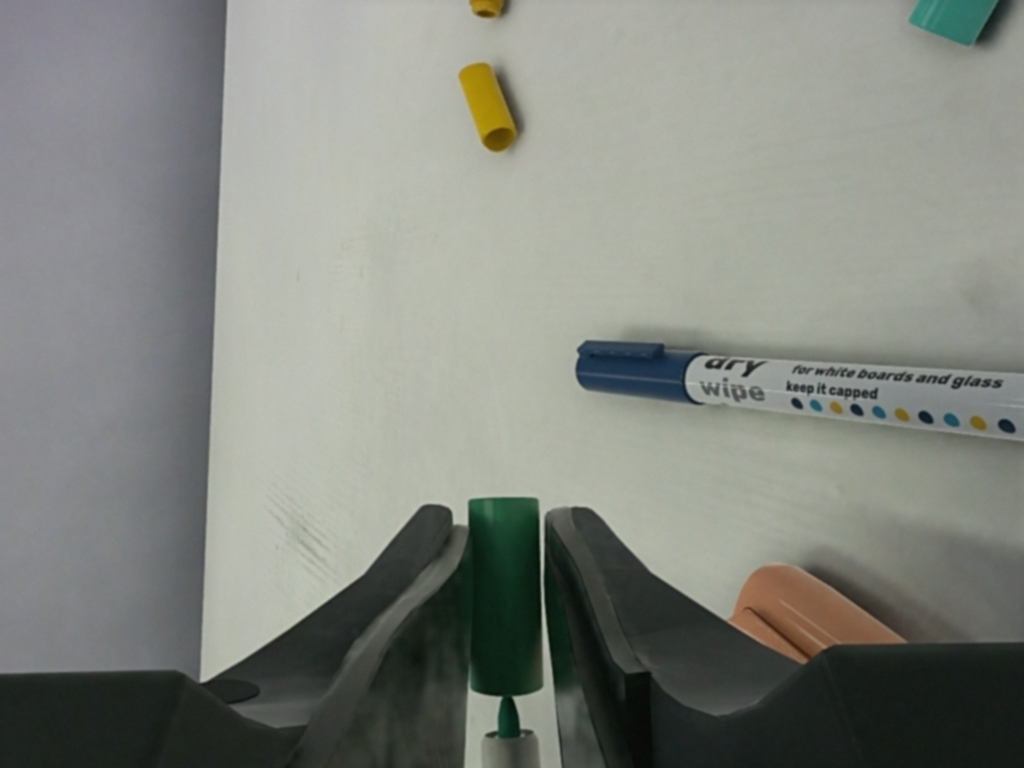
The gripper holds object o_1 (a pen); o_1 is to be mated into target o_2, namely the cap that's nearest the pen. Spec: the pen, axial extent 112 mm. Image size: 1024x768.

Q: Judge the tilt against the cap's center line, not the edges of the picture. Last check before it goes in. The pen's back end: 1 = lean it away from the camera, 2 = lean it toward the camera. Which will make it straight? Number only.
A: 1

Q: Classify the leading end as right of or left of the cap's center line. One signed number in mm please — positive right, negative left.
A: 0.0

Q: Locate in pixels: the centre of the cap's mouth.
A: (506, 689)

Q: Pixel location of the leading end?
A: (507, 693)

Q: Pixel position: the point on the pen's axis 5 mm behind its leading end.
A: (508, 726)

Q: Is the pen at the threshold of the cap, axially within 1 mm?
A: Yes

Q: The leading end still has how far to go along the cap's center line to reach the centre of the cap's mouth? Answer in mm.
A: 0.7 mm

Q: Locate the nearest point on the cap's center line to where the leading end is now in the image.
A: (506, 694)

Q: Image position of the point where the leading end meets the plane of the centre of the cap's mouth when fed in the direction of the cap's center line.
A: (506, 689)

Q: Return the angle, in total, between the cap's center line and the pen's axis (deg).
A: 3°
